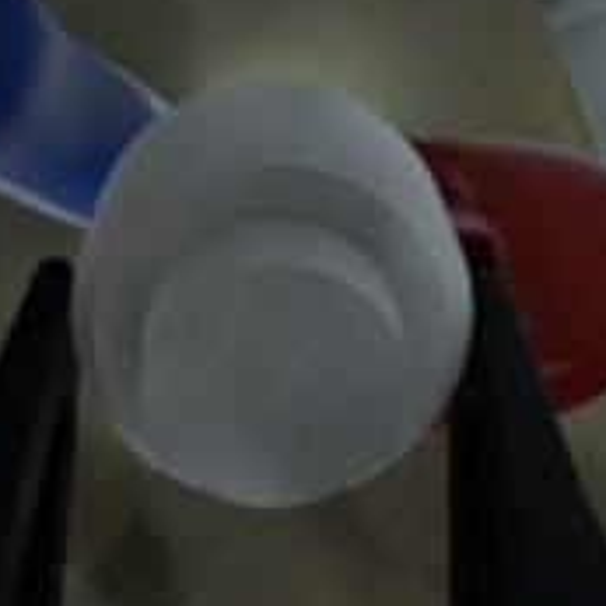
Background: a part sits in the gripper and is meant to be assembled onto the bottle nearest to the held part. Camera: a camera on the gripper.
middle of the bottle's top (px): [366, 273]
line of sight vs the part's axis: 22 degrees
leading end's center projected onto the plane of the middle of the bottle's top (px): [289, 274]
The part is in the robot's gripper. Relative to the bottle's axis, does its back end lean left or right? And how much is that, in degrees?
right, 9 degrees
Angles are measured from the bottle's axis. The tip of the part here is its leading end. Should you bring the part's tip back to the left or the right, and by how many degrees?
The right, 9°
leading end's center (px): [269, 265]
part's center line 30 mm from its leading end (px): [271, 377]
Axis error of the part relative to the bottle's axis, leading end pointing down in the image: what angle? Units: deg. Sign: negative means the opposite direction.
-27
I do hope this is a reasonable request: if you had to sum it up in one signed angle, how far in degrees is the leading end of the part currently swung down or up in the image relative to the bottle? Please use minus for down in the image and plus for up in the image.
+27°
